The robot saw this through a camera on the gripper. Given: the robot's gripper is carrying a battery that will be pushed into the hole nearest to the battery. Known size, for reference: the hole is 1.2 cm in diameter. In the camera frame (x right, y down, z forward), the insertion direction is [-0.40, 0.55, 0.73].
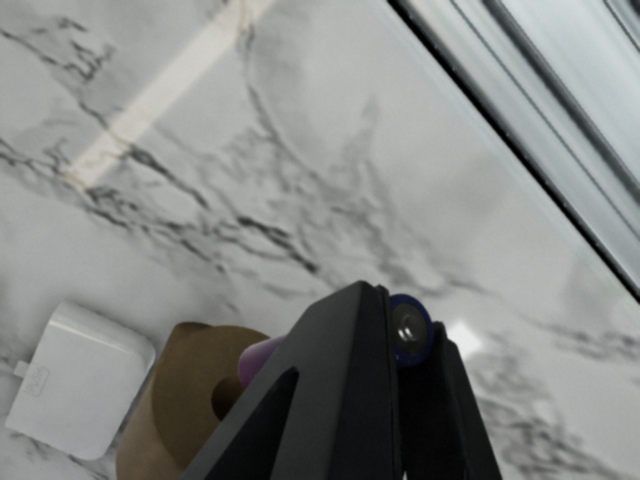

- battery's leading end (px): [259, 370]
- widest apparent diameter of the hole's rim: 55 px
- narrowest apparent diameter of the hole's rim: 50 px
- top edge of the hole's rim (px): [240, 376]
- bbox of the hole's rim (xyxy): [211, 376, 263, 429]
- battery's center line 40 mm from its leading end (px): [394, 332]
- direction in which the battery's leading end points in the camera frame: [-0.56, 0.30, 0.77]
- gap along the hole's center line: 19.2 mm
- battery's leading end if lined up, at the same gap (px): [268, 366]
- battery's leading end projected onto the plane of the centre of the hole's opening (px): [230, 405]
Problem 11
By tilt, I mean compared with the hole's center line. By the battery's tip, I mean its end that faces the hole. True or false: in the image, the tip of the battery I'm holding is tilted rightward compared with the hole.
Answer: False
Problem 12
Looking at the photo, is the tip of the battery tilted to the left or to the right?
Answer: To the left.
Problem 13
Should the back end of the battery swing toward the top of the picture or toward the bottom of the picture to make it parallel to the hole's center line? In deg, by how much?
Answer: up, 13°
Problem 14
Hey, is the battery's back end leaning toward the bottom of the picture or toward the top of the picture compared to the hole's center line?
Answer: down
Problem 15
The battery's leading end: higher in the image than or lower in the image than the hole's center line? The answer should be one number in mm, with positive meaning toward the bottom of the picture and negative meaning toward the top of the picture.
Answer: 1.2
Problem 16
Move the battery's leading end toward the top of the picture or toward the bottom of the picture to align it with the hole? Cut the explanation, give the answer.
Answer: up
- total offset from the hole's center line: 2.1 mm
